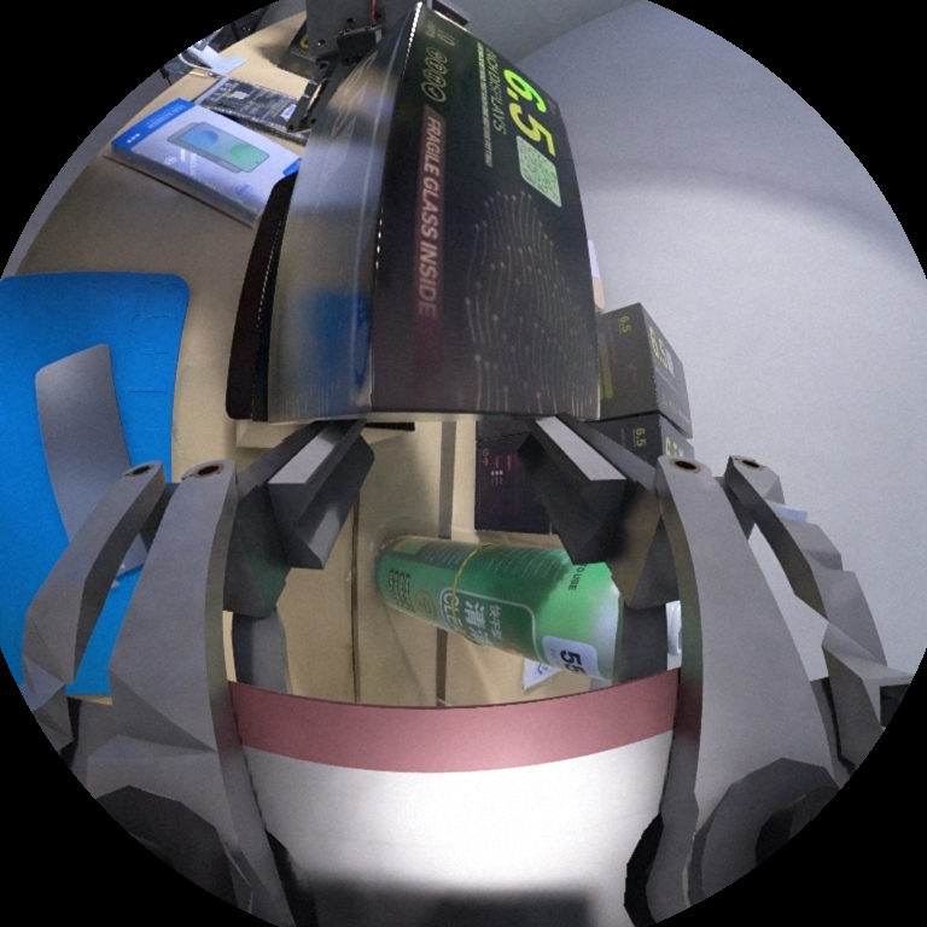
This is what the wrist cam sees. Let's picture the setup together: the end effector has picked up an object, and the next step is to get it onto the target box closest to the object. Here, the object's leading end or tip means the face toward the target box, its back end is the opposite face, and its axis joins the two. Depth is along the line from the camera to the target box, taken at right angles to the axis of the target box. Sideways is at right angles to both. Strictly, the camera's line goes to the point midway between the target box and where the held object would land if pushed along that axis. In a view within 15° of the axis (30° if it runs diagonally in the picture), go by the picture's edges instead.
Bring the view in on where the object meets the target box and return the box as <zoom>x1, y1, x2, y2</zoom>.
<zoom>130, 50, 590, 510</zoom>
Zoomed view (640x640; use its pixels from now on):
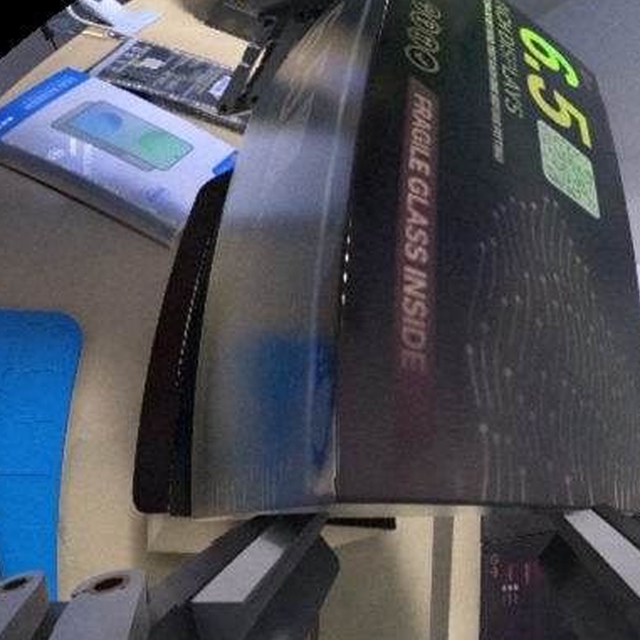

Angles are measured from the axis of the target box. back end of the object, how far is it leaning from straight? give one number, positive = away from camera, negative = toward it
-7°

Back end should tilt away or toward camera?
away

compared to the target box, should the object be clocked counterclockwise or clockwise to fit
clockwise

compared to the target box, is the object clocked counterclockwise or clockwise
counterclockwise
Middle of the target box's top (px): (301, 323)
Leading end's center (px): (330, 291)
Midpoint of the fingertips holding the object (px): (438, 526)
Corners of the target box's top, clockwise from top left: (234, 164), (395, 225), (397, 530), (165, 516)
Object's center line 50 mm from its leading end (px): (410, 231)
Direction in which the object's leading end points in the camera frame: [-0.68, -0.07, 0.73]
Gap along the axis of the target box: 0.0253 m
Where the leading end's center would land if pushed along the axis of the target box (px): (301, 323)
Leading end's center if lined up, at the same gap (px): (331, 292)
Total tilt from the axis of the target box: 9 degrees
